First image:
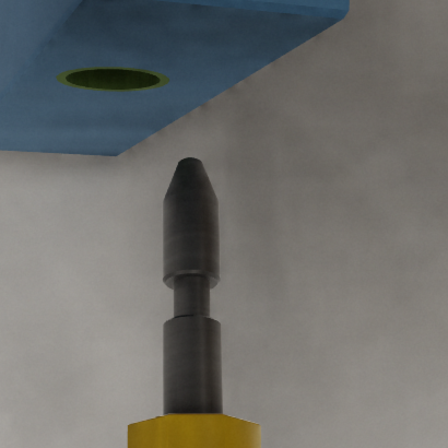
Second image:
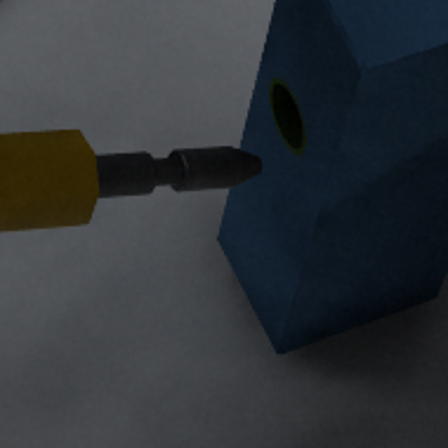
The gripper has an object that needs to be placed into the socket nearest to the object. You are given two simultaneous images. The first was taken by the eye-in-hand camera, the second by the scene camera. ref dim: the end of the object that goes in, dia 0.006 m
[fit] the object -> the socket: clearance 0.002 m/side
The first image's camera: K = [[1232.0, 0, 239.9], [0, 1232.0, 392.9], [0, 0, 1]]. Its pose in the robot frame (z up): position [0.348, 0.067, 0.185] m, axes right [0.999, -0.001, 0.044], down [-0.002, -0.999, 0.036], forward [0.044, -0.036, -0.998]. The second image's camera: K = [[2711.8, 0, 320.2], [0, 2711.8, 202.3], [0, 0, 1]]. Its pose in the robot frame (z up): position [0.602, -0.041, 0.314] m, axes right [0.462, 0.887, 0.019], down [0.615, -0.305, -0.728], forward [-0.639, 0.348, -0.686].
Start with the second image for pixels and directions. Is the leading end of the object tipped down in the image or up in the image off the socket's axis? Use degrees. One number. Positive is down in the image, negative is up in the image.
12

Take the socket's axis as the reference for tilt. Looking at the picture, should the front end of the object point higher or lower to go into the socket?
higher

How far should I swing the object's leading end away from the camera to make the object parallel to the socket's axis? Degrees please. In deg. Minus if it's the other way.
-13

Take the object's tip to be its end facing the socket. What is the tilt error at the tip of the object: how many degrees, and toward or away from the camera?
13° away from the camera

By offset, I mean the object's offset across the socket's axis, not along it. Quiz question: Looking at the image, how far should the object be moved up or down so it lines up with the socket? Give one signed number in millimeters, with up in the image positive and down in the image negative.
+5 mm

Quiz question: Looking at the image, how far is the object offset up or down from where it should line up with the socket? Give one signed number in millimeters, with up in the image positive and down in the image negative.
-5 mm

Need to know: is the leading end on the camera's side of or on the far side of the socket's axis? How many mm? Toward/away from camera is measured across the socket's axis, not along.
camera's side, 6 mm

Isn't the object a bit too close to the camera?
Yes
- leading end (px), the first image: [190, 161]
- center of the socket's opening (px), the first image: [113, 79]
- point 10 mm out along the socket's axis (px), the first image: [113, 174]
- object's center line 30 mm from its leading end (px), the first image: [193, 435]
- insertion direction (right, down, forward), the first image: [0.00, -1.00, -0.04]
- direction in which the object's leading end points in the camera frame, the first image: [-0.02, -0.96, 0.27]
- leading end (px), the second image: [259, 165]
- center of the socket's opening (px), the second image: [287, 116]
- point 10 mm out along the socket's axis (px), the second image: [225, 136]
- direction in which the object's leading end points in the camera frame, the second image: [0.83, -0.07, 0.55]
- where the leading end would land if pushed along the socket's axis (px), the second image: [313, 146]
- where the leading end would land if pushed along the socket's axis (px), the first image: [190, 78]

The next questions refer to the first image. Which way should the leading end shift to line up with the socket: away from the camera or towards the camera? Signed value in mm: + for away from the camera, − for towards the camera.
1
